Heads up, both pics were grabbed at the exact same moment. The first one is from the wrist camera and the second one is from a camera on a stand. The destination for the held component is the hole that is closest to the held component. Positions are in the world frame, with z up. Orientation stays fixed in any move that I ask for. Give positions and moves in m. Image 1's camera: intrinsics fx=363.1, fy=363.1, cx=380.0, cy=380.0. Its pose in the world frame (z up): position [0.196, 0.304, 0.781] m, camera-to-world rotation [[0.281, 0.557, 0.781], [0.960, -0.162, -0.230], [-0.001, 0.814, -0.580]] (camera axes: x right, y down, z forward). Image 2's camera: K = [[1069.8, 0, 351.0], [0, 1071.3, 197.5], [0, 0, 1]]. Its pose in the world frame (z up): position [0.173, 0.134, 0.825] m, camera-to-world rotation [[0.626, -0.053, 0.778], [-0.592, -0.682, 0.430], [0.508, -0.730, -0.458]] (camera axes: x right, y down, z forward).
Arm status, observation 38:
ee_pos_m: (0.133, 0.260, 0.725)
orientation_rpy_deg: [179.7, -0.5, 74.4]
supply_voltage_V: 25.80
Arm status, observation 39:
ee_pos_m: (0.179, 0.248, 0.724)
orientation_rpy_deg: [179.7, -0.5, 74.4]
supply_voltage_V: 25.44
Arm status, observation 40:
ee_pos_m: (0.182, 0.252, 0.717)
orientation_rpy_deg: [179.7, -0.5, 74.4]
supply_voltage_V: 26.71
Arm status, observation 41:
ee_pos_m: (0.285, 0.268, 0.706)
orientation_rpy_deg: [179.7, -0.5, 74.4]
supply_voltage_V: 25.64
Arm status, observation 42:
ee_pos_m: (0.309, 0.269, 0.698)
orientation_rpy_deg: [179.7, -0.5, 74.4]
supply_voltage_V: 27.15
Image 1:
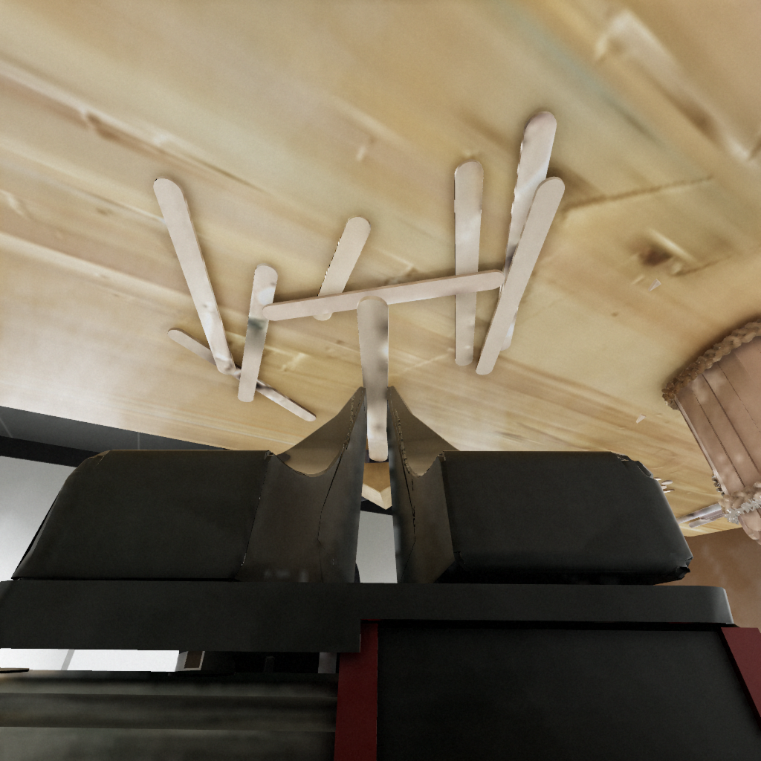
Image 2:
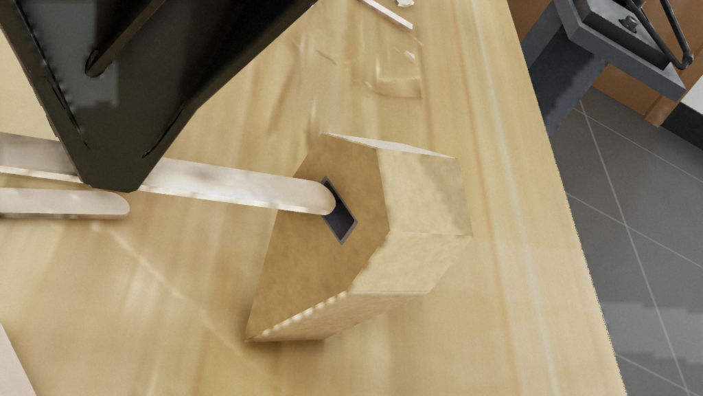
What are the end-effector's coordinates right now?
(0.309, 0.269, 0.698)
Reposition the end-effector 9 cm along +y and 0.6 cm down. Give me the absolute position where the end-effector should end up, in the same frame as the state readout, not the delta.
(0.309, 0.359, 0.692)
